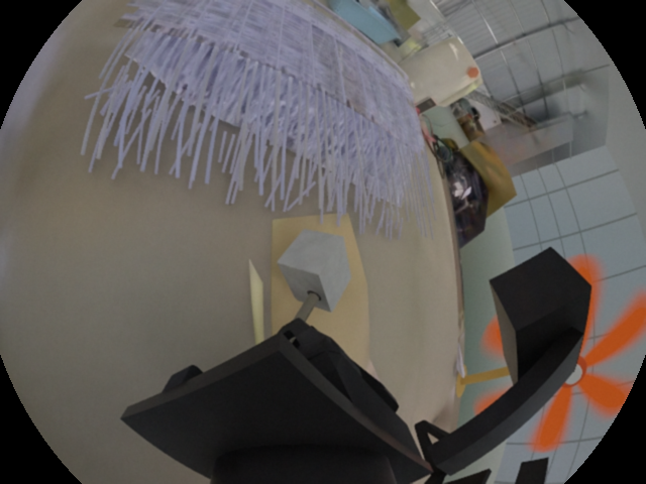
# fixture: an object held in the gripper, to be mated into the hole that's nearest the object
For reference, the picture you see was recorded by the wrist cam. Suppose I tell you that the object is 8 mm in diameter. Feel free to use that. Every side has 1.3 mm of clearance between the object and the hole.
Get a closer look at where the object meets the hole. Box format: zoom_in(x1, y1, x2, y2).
zoom_in(270, 240, 380, 350)
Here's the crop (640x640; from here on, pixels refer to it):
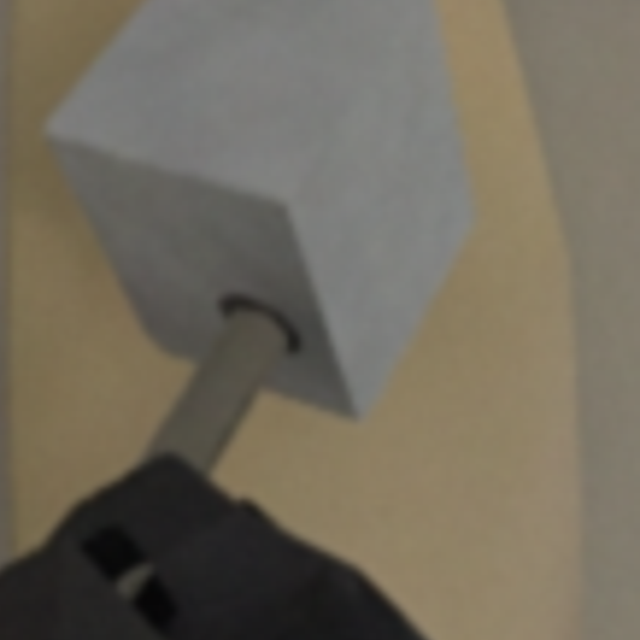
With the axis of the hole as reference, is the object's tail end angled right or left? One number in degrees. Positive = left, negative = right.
-1
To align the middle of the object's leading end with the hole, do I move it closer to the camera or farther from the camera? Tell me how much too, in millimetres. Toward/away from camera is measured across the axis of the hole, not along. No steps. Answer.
farther, 6.6 mm
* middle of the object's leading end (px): [260, 328]
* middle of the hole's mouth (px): [259, 325]
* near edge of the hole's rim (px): [269, 310]
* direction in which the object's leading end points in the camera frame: [0.43, -0.61, 0.66]
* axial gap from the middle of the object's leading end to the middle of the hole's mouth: 3.4 mm
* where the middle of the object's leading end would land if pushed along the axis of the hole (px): [273, 307]
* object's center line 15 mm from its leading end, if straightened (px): [199, 423]
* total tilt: 5 degrees
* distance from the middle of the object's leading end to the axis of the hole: 6.6 mm
